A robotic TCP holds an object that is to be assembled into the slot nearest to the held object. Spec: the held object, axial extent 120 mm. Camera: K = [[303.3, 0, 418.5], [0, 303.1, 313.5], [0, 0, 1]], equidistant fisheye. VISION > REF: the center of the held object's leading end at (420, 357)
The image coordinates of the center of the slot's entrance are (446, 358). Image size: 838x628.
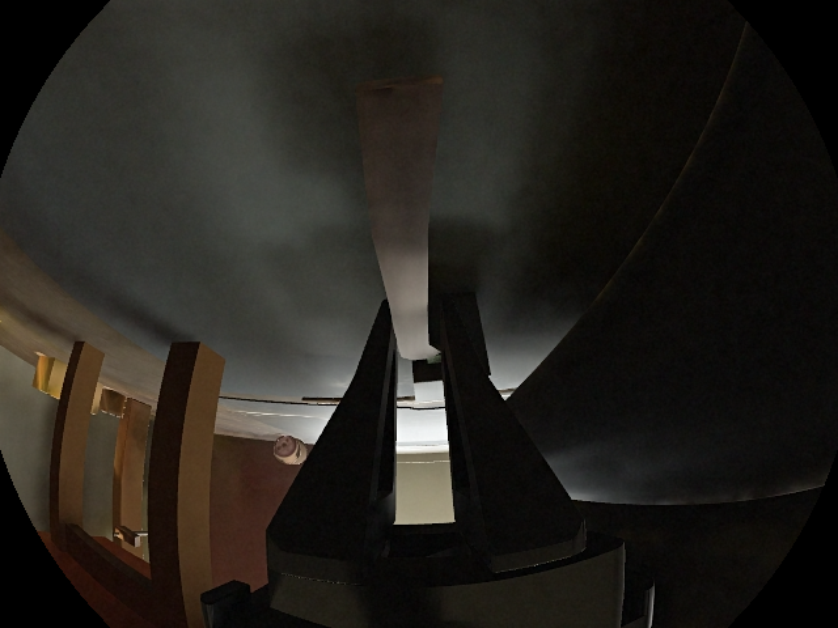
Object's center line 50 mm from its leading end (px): (419, 316)
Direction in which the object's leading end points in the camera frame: [0.01, 0.38, 0.93]
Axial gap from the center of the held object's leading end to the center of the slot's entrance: 0.0066 m
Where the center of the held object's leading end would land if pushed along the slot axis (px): (420, 362)
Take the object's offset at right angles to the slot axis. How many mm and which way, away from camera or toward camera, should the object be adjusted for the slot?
2.9 mm away from the camera.
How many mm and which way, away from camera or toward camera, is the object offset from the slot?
2.9 mm toward the camera.
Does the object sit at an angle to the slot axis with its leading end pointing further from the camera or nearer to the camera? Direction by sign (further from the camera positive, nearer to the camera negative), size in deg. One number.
+7
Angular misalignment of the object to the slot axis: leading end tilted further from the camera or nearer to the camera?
Further
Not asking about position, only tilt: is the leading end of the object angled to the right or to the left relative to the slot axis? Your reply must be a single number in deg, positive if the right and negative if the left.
-1
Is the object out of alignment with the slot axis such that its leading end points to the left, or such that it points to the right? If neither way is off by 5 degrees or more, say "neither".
neither
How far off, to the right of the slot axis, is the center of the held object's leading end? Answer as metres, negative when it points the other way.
-0.0120
